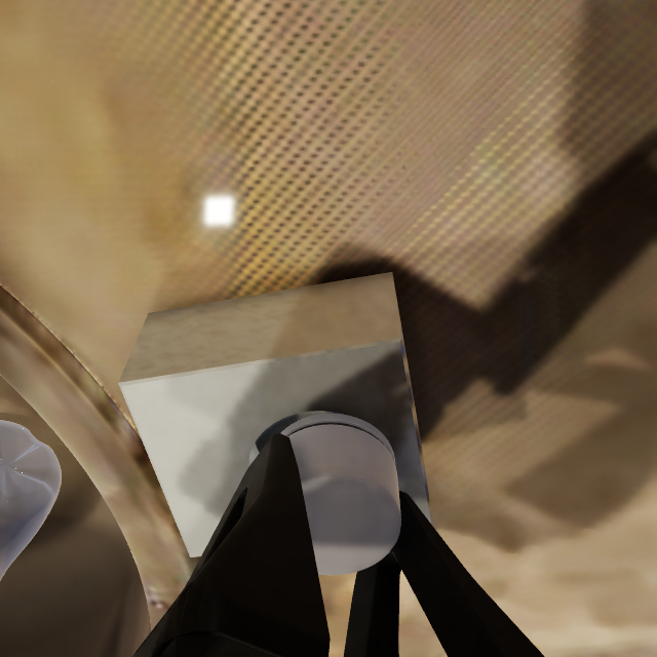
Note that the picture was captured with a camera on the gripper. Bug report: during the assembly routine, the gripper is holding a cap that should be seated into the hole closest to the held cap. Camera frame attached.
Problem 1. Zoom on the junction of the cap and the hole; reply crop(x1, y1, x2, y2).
crop(190, 260, 520, 590)
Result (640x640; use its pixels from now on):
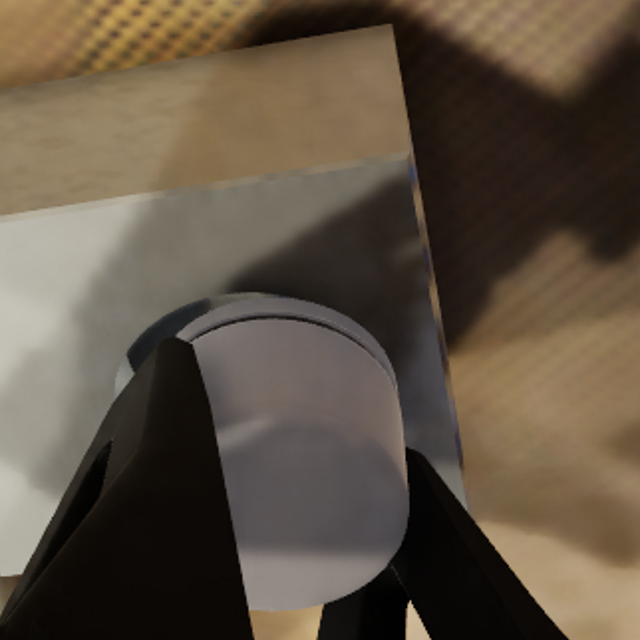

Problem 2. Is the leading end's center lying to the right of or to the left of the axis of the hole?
Right

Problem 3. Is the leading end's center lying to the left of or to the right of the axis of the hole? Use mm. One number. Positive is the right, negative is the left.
3

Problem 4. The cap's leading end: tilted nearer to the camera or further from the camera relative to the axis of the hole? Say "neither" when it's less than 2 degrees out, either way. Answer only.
neither

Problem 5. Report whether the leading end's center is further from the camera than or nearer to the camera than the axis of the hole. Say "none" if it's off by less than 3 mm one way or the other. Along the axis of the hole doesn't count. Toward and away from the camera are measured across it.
Nearer

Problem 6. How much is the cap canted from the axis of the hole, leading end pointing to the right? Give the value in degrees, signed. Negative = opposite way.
0

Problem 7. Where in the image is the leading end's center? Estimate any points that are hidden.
(274, 394)

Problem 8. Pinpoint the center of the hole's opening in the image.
(252, 403)

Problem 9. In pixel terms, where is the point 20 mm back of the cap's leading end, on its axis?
(272, 512)

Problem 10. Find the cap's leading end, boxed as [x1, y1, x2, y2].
[152, 296, 397, 485]

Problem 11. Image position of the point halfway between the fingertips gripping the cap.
(269, 428)

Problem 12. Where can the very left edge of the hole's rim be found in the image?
(113, 401)

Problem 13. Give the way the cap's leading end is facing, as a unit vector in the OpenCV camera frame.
[0.02, -0.51, 0.86]

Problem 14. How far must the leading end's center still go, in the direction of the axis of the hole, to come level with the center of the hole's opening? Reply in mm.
2 mm

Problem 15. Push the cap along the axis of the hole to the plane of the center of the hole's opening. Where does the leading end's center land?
(274, 382)

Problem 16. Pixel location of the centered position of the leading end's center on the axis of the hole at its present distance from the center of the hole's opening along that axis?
(252, 416)

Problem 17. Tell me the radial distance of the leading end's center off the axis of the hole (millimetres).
5 mm
